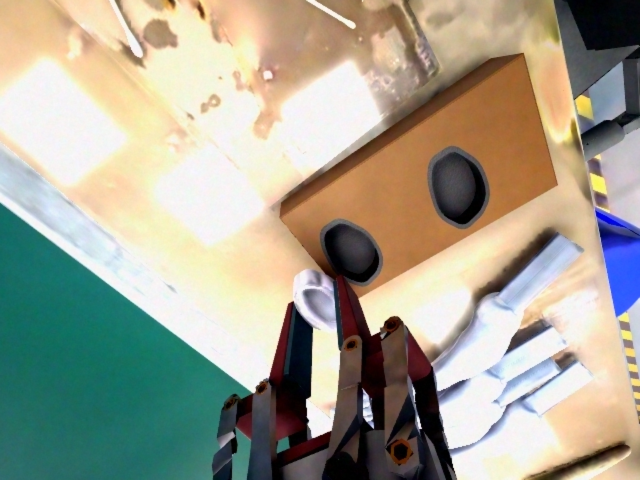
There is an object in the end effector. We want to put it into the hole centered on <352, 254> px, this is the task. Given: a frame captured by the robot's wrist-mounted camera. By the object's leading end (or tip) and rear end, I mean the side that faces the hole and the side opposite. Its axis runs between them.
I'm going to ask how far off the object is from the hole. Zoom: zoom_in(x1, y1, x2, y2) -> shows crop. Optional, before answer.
zoom_in(190, 180, 410, 400)
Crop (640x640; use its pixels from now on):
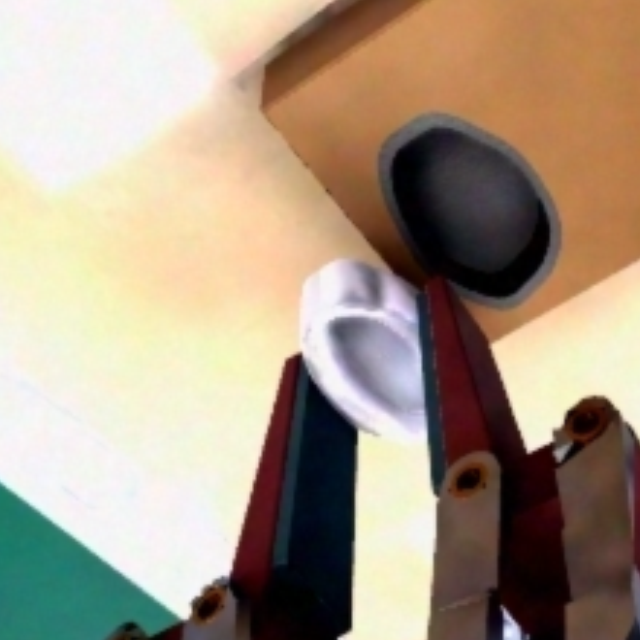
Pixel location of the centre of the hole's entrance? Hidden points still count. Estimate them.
(473, 216)
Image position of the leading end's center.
(381, 332)
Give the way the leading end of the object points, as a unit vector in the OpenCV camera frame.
[-0.09, -0.50, 0.86]
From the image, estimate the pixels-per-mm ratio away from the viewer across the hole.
3.8
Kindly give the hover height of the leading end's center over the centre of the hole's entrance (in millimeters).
5.9
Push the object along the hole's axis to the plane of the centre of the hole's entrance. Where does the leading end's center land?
(379, 316)
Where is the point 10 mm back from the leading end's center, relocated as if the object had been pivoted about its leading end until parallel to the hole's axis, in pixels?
(385, 360)
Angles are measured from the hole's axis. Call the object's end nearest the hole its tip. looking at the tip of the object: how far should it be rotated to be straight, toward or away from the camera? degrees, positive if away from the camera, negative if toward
+3°
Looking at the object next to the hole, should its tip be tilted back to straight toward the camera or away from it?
Its tip should be tilted back away from the camera.
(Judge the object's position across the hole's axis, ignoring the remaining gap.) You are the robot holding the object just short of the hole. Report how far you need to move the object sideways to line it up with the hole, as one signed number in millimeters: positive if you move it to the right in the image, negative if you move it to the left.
+26.6 mm
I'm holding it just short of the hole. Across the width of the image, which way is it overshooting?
To the left.
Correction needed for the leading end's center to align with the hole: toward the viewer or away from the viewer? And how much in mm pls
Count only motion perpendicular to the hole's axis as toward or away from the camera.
21.6 mm toward
